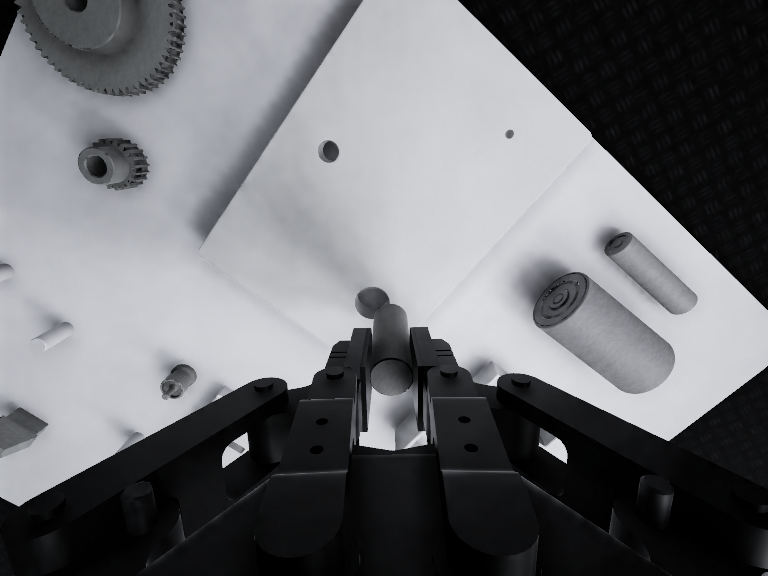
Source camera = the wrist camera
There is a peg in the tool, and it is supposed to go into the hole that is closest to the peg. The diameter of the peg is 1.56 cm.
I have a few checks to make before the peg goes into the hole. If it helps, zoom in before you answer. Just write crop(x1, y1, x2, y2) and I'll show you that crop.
crop(330, 270, 480, 420)
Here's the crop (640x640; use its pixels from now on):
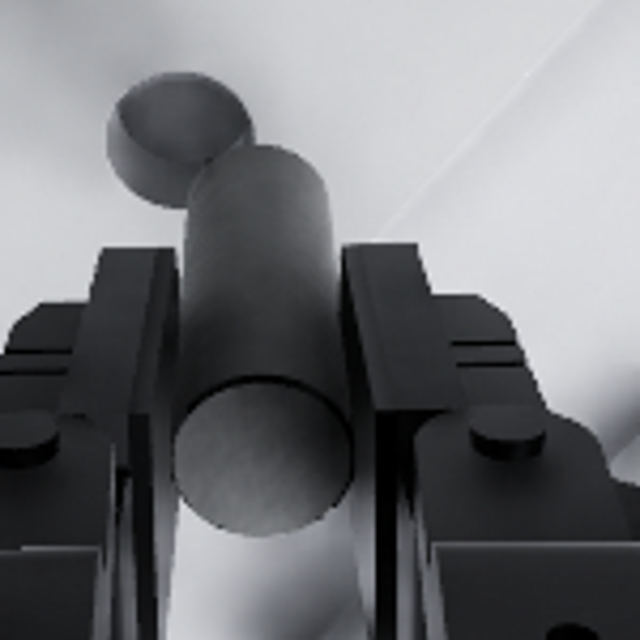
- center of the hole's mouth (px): (179, 141)
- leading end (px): (258, 208)
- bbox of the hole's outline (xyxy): [106, 72, 254, 209]
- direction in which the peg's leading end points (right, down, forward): [0.01, -0.35, 0.94]
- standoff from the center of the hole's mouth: 10.3 mm
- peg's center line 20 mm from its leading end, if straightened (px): (258, 293)
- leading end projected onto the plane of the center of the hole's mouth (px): (258, 170)

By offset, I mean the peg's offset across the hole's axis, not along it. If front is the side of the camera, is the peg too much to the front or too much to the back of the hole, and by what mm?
Too much to the back, 3.0 mm.

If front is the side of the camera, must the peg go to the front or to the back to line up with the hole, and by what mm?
To the front, 3.0 mm.

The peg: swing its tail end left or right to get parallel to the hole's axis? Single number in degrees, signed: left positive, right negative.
0
